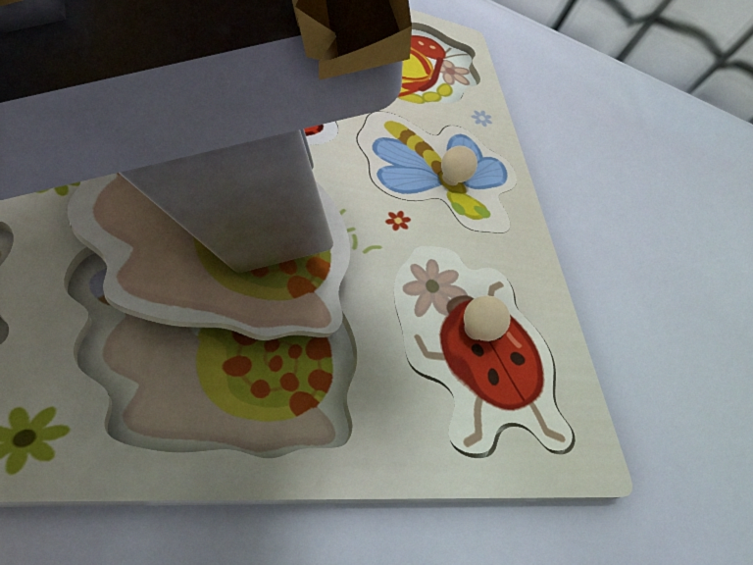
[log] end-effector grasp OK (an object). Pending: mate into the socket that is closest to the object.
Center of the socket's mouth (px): (213, 339)
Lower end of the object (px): (209, 226)
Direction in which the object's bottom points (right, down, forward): [-0.42, 0.37, 0.83]
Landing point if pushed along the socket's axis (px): (209, 256)
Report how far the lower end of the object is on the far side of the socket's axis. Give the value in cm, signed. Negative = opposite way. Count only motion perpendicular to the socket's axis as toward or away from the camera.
2.32
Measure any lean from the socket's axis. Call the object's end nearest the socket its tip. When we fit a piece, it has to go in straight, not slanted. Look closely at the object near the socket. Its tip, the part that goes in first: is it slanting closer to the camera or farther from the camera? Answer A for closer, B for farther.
B
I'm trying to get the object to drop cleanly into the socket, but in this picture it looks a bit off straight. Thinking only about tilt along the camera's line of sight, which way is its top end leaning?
Toward the camera
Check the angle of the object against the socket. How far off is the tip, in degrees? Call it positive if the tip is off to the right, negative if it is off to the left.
-6°
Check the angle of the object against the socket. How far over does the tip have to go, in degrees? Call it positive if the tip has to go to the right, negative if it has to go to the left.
+6°
